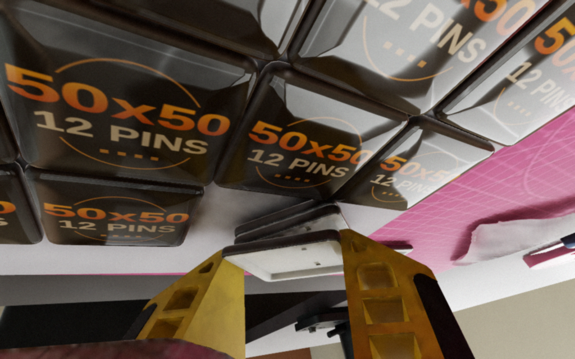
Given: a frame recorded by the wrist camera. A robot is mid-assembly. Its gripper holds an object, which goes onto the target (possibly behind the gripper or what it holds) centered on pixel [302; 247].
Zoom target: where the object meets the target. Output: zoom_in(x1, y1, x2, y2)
zoom_in(150, 109, 400, 359)
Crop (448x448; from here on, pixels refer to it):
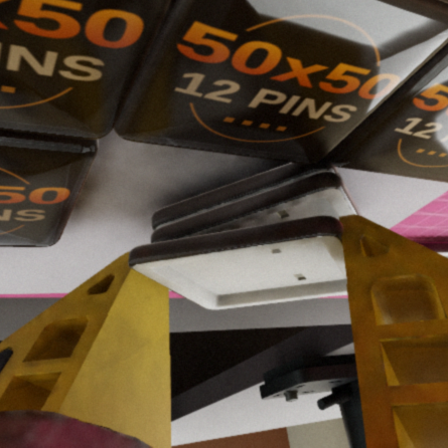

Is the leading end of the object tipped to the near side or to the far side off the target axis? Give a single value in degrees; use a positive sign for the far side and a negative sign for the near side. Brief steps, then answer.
If it were straight, the object would be seen about 70° from end-on
It's seen about 72° from end-on
Its back end leans 72 - 70 = 2° to the far side, so its leading end points to the near side
So: -2

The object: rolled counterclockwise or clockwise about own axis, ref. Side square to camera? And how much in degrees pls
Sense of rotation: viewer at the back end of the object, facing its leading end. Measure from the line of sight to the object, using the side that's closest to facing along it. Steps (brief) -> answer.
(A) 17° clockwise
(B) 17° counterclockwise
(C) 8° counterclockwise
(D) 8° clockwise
Across its leading end, its midline runs from (178, 268) to (348, 242)
Square to the camera, that would run from (169, 260) to (349, 252)
So it's rolled about 17° counterclockwise
So: B

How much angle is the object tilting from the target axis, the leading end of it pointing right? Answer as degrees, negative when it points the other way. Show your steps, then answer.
Leading end at (259, 256)
10 mm back along its center line: (261, 295)
If it were straight, that would be at (266, 294)
The difference has a component of 5.7 px left
At about 4.0 px/mm, that's 5.7 / 4.0 = 1.4 mm
Its back end leans asin(1.4 / 10) = 8° that way, so its leading end points right
So: +8

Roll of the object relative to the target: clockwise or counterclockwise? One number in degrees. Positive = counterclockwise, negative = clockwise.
-2

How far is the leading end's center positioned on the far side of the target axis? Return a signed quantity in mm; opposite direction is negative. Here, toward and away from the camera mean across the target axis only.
-5.8

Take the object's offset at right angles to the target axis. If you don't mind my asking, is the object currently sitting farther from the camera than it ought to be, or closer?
closer
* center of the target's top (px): (272, 247)
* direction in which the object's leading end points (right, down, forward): [-0.03, -0.84, 0.55]
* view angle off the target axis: 70°
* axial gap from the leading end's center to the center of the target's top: 3.7 mm
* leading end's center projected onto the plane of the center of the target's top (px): (256, 242)
